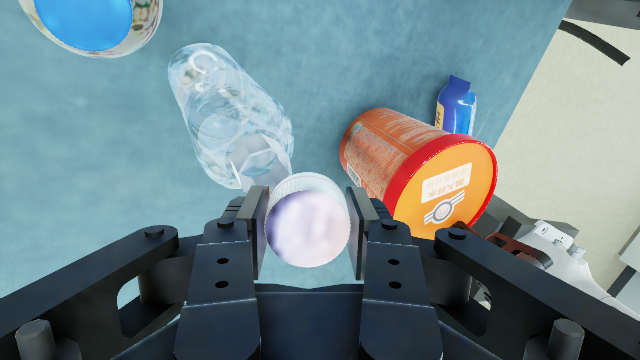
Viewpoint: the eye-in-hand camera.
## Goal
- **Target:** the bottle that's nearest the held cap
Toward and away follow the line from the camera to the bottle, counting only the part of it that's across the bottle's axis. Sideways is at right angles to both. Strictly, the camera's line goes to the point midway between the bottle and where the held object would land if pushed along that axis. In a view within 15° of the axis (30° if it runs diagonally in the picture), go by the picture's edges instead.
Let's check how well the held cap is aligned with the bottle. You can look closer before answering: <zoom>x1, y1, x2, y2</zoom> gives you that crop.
<zoom>200, 120, 390, 310</zoom>
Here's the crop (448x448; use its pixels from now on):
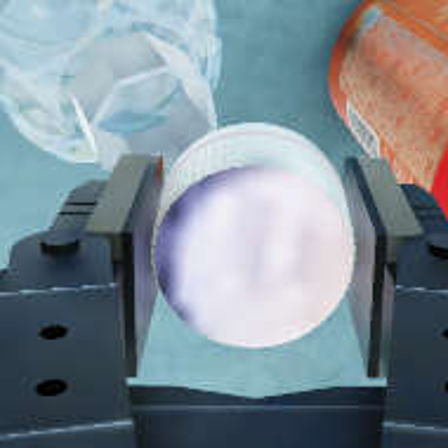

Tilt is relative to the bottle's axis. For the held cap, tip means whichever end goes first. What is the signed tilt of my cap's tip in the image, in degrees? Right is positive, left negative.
13°

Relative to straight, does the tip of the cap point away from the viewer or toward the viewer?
away

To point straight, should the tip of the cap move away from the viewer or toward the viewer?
toward

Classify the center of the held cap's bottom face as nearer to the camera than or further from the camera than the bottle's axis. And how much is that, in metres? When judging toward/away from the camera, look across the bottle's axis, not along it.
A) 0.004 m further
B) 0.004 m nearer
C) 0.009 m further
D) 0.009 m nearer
A

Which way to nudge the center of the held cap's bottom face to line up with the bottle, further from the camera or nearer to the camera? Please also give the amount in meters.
Nearer, 0.004 m

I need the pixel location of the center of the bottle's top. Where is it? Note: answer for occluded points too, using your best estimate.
(156, 126)

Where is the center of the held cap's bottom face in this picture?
(253, 211)

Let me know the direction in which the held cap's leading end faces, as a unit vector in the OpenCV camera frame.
[-0.03, -0.30, 0.95]

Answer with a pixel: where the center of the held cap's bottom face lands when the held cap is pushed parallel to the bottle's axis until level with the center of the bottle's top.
(189, 122)

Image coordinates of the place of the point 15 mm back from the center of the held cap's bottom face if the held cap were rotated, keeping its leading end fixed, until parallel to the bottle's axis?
(290, 262)
